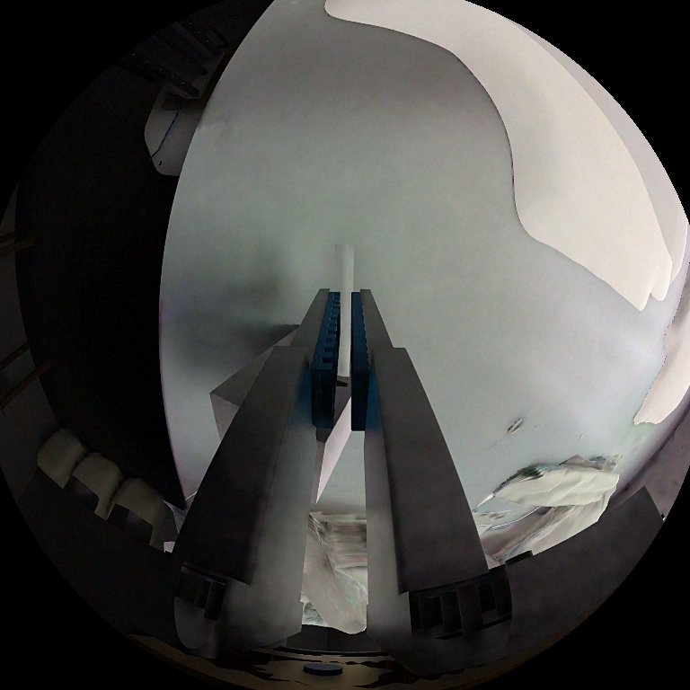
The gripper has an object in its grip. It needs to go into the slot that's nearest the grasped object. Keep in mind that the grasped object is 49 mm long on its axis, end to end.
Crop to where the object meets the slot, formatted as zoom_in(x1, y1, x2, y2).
zoom_in(270, 270, 390, 390)
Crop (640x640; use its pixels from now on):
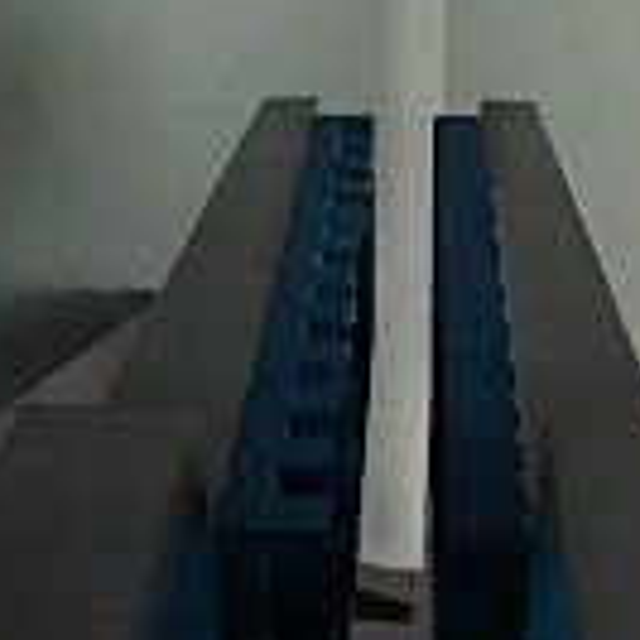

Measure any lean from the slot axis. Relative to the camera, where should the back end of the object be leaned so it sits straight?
Toward the camera

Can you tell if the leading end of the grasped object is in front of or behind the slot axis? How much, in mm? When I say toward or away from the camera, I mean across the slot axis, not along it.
1.7 mm behind

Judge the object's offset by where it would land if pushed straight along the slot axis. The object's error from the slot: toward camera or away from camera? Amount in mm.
Away from camera, 1.7 mm.

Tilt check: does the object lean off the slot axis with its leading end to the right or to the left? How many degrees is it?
9° right

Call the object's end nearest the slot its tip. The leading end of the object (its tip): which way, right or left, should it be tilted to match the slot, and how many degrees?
Left, 9°
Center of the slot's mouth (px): (354, 603)
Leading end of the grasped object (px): (389, 564)
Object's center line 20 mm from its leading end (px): (390, 289)
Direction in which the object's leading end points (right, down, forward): [-0.01, 0.96, 0.28]
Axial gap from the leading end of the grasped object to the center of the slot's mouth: 2.6 mm
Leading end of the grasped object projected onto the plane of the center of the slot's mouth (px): (383, 594)
